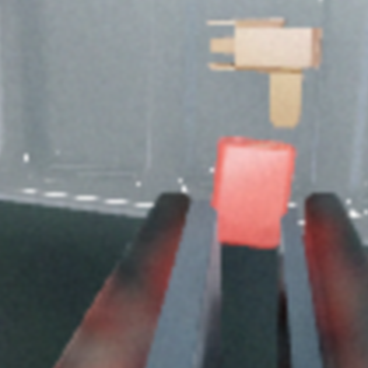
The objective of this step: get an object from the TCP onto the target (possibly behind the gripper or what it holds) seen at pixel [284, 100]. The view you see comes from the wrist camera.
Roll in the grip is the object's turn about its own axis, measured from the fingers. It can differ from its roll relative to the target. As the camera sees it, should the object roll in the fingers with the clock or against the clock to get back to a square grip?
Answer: against the clock

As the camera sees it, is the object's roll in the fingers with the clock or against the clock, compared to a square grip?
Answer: with the clock

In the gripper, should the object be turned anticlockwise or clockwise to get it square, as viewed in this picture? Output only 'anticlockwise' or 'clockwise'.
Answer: anticlockwise

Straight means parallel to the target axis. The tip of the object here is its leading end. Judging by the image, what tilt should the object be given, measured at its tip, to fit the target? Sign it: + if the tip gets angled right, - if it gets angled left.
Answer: 10°

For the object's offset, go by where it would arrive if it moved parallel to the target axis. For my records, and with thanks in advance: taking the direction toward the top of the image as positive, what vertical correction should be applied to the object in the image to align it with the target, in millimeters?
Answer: +6 mm

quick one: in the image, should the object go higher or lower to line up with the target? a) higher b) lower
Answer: a

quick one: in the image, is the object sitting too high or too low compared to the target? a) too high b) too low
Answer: b
